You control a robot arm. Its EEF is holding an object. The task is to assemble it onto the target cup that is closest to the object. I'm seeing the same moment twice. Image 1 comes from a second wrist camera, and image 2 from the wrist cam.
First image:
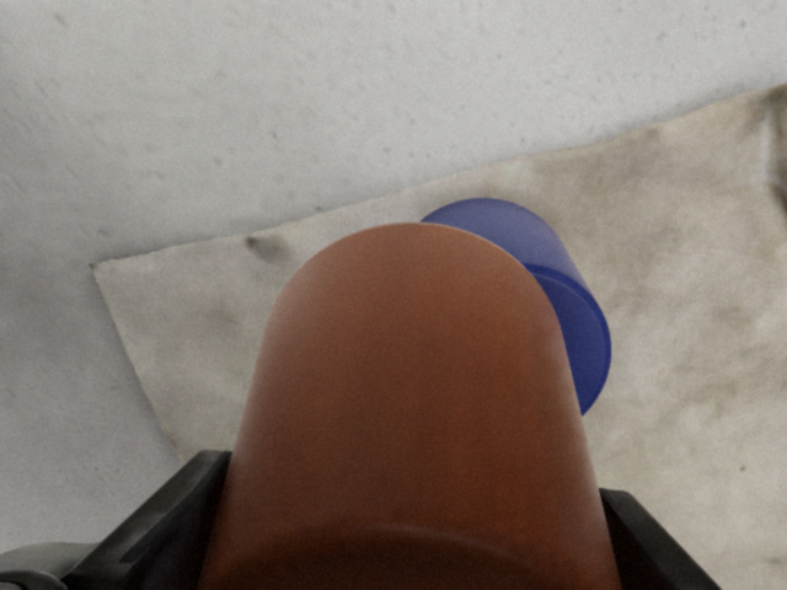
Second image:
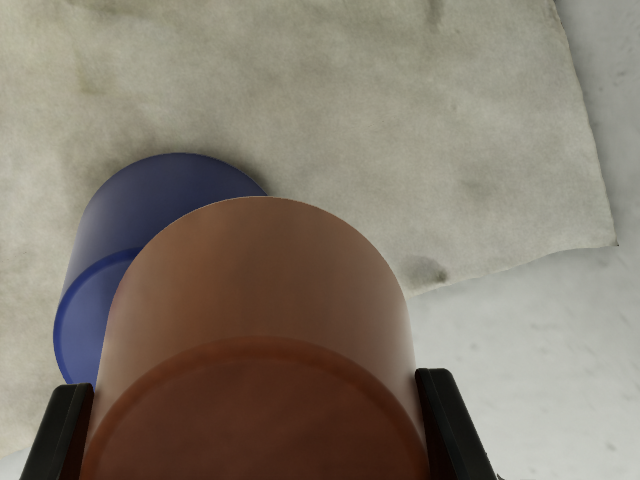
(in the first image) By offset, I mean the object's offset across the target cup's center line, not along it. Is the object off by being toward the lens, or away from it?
Toward the lens, 7.8 mm.
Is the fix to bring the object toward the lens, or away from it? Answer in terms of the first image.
Away from the lens, 7.8 mm.
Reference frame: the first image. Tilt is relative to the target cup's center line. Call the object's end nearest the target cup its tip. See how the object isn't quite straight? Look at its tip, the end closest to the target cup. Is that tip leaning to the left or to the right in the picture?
Right
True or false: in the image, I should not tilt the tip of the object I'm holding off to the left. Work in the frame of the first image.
False
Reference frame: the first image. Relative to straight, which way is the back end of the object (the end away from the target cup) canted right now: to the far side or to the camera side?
Far side
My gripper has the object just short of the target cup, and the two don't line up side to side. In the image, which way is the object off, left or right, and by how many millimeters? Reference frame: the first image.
Left, 27.1 mm
